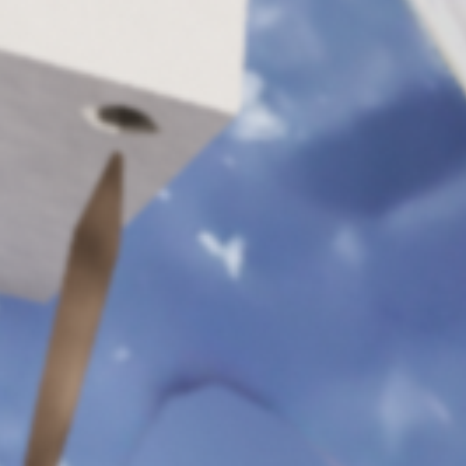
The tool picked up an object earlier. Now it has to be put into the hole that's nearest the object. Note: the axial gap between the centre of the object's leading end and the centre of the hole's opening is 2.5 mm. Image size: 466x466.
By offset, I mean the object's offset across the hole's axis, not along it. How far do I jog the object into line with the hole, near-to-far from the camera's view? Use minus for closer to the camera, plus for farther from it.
-2.8 mm

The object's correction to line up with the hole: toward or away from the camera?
Toward

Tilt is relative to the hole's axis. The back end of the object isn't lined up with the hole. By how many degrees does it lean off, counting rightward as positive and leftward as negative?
-7.3°

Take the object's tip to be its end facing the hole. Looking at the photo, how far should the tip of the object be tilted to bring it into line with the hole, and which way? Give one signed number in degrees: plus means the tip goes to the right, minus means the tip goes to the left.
-7.3°

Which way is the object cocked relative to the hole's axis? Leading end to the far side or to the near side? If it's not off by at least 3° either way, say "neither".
neither
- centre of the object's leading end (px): (118, 153)
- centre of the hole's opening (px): (120, 120)
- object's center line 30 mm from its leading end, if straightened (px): (92, 424)
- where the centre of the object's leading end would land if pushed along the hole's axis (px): (120, 133)
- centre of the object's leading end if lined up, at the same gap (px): (118, 141)
